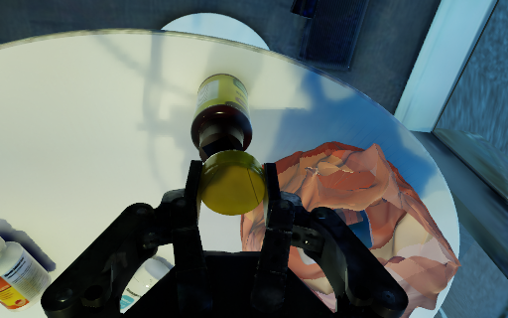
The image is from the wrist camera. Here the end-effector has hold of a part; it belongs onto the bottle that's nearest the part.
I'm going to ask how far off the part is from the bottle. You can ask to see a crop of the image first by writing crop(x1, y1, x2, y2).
crop(150, 100, 290, 240)
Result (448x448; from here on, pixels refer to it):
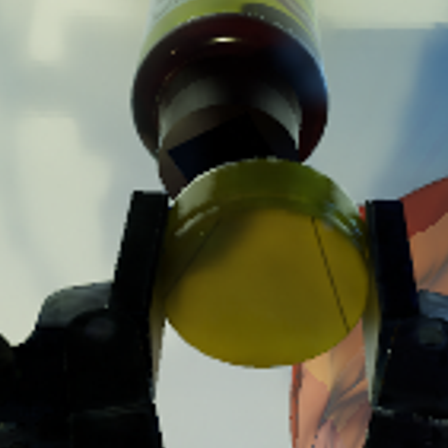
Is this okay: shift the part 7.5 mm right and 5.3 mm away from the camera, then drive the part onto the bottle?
Not yet. That move goes the wrong way. Shift the part 7.5 mm left and 5.3 mm away from the camera. Then slide it straight on.
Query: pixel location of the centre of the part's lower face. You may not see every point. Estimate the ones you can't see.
[264, 242]
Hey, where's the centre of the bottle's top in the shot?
[229, 166]
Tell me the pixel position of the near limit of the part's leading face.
[265, 157]
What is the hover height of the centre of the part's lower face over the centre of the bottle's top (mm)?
36.4 mm
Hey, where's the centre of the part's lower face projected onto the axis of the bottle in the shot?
[226, 263]
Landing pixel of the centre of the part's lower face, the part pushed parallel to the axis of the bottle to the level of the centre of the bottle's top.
[262, 146]
